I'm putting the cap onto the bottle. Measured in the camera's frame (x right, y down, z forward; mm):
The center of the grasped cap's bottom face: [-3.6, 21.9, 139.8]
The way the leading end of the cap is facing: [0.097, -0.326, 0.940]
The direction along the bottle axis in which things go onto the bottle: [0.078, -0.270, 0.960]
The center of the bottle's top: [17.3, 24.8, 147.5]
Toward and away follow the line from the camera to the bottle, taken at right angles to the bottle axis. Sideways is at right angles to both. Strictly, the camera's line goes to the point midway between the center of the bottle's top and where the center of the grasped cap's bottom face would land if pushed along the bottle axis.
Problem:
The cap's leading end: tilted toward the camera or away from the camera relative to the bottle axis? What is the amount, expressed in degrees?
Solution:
3.5° toward
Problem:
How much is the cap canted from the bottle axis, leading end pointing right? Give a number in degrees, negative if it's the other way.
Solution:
0.9
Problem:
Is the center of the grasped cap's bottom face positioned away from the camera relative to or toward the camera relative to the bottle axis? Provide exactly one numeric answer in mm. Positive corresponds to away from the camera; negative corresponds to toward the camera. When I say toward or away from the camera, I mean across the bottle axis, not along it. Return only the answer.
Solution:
-3.7
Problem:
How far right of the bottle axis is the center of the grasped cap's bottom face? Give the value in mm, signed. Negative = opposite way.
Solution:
-20.5
